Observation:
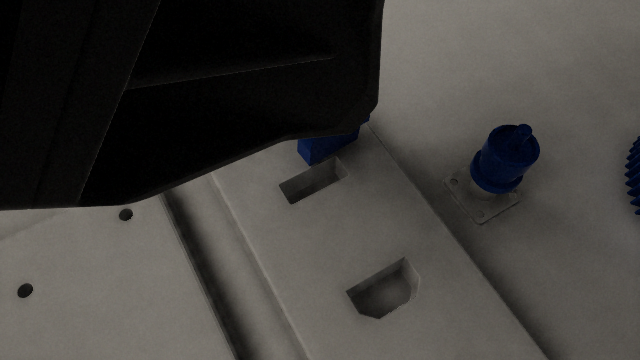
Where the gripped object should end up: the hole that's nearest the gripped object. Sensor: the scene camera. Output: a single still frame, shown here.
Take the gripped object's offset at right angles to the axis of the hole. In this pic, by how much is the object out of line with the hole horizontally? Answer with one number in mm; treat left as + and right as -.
-4 mm
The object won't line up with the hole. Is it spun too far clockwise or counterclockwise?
It's spun 6° too far counterclockwise.
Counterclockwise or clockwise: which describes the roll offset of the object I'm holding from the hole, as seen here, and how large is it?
Counterclockwise, 6°.
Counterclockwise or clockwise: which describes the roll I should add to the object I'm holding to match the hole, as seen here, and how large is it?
Clockwise, 6°.
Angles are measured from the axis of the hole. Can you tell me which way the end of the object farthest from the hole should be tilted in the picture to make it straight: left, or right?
Left
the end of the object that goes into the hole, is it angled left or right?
left
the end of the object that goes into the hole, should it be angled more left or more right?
right
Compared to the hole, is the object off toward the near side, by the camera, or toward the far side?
Toward the far side, 11 mm.
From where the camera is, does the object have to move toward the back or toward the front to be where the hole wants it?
front
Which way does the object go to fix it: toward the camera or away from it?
Toward the camera, 11 mm.
